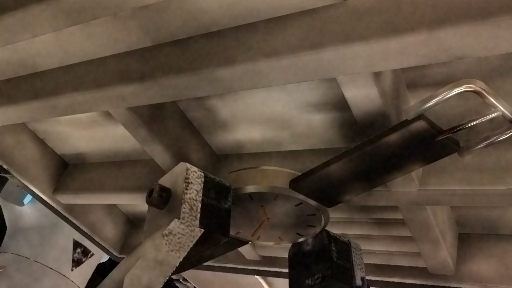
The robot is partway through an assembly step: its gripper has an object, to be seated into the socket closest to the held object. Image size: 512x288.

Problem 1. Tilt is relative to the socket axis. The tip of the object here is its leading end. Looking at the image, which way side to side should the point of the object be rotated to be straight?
Right
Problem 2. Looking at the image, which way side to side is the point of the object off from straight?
Left
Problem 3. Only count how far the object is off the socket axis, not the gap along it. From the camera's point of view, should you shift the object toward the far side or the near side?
The near side
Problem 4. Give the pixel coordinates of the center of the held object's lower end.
(268, 195)
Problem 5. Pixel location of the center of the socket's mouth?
(253, 148)
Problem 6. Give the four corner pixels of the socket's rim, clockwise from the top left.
(124, 108), (335, 78), (389, 190), (200, 192)
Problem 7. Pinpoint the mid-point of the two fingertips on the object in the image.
(263, 213)
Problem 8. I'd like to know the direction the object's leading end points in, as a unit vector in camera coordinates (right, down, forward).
[0.07, -0.81, 0.58]
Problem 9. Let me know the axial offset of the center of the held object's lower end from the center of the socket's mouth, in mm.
11 mm
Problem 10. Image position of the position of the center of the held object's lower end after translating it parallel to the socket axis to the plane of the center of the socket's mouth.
(278, 166)
